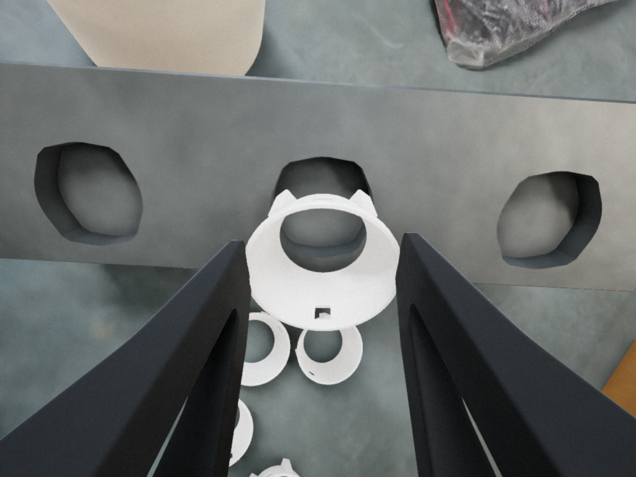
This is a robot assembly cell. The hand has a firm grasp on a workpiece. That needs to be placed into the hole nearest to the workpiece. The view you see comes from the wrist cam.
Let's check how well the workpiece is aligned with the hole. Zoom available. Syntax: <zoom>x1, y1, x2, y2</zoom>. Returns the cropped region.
<zoom>220, 120, 470, 370</zoom>
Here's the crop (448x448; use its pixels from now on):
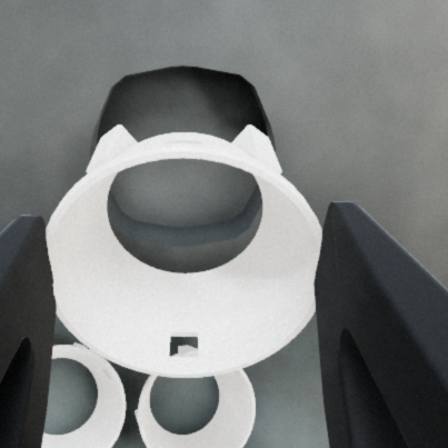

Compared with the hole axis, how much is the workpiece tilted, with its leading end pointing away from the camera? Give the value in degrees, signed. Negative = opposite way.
-11.2

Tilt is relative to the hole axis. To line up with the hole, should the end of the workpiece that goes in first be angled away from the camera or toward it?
away

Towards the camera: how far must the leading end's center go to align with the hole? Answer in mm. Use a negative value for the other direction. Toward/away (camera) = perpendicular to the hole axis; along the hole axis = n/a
3.1

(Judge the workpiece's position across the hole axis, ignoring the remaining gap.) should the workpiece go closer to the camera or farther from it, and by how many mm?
closer to the camera, 3.1 mm

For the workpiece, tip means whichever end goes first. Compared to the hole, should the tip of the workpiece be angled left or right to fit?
Left.

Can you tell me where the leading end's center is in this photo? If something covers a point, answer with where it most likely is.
[184, 211]

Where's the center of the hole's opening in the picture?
[182, 161]

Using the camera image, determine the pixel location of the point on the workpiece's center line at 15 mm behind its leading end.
[183, 267]

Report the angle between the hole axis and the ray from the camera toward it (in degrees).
15.3°

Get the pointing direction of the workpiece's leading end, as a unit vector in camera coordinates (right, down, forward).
[0.02, -0.52, 0.85]

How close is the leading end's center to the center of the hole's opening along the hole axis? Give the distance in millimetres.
19.3 mm

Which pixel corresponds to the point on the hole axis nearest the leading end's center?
[184, 193]

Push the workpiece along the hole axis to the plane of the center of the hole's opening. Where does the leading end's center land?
[183, 176]

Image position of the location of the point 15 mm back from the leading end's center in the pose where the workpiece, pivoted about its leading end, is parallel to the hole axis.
[186, 249]
